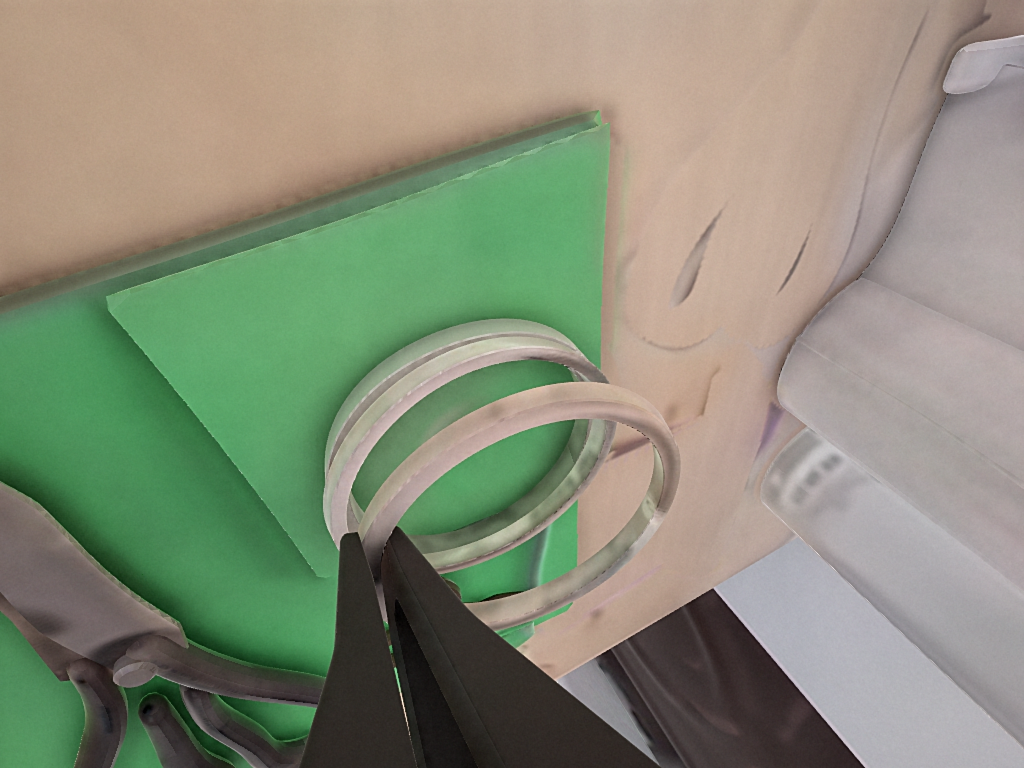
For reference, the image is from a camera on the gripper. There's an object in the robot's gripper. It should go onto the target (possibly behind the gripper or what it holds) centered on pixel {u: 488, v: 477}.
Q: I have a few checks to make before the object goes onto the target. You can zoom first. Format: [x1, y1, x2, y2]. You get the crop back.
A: [140, 120, 770, 750]
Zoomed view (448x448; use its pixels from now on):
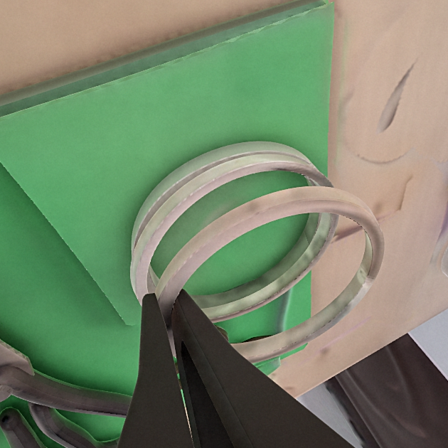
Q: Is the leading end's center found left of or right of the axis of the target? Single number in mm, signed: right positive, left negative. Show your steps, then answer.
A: Leading end at [275, 281], target at [247, 254]
Gap along the axis ≈ 17.3 mm
Pushed straight on, it lands at [255, 250]
Its miss has a component of 8.7 px right
Scale that way ≈ 2.57 px/mm
Offset = 8.7 / 2.57 = 3.4 mm
Answer: 3.4
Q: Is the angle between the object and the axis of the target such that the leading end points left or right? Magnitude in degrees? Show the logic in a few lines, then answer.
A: Leading end at [275, 281]
10 mm back along its center line: [286, 304]
If it were straight, that would be at [288, 302]
The difference has a component of 2.4 px left
At about 2.92 px/mm, that's 2.4 / 2.92 = 0.8 mm
Its back end leans asin(0.8 / 10) = 5° that way, so its leading end points right
Answer: 5° right
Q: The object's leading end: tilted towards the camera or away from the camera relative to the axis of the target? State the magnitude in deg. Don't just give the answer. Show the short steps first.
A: If it were straight, the object would be seen about 57° from end-on
It's seen about 57° from end-on
Its back end leans 57 - 57 = 0°
Answer: 0°
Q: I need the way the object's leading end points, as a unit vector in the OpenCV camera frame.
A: [-0.37, -0.60, 0.70]
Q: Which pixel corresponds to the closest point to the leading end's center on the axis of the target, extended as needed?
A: [267, 286]
